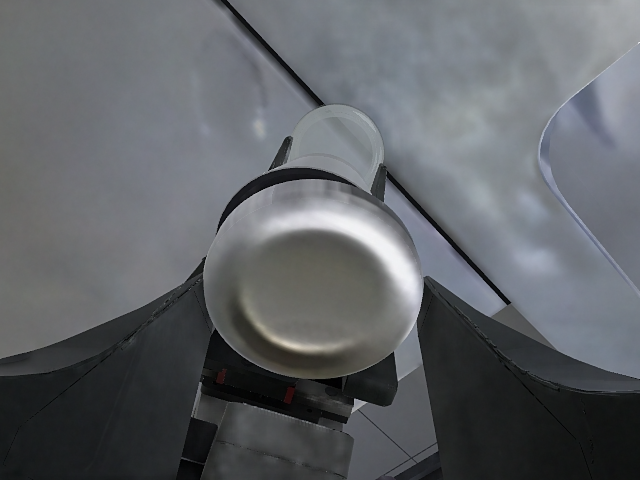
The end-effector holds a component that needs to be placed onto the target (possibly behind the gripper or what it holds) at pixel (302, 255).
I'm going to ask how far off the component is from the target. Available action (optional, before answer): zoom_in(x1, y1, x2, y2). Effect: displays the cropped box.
zoom_in(150, 60, 530, 440)
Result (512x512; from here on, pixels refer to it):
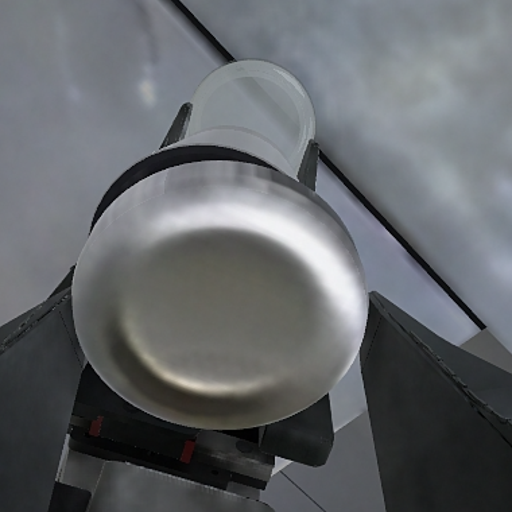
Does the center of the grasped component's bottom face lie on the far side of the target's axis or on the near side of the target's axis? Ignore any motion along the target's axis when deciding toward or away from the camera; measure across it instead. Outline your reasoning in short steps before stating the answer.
Leading end at (220, 292), target at (205, 263)
Gap along the axis ≈ 16.1 mm
Pushed straight on, it lands at (227, 263)
Its miss has a component of 5.3 px to the near side
Scale that way ≈ 3.58 px/mm
Offset = 5.3 / 3.58 = 1.5 mm
So: Near side
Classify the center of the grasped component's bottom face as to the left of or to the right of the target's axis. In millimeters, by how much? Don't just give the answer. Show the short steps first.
Leading end at (220, 292), target at (205, 263)
Gap along the axis ≈ 16.1 mm
Pushed straight on, it lands at (227, 263)
Its miss has a component of 21.3 px right
Scale that way ≈ 3.94 px/mm
Offset = 21.3 / 3.94 = 5.4 mm
So: Right, 5.4 mm
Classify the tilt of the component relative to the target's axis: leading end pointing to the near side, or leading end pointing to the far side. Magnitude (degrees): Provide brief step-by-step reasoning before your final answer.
If it were straight, the component would be seen about 27° from end-on
It's seen about 33° from end-on
Its back end leans 33 - 27 = 6° to the far side, so its leading end points to the near side
So: Near side, 6°
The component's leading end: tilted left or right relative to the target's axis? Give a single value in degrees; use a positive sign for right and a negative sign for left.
-6
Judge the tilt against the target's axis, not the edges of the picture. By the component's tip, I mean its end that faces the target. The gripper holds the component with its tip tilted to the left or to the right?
The tip is tilted to the left.
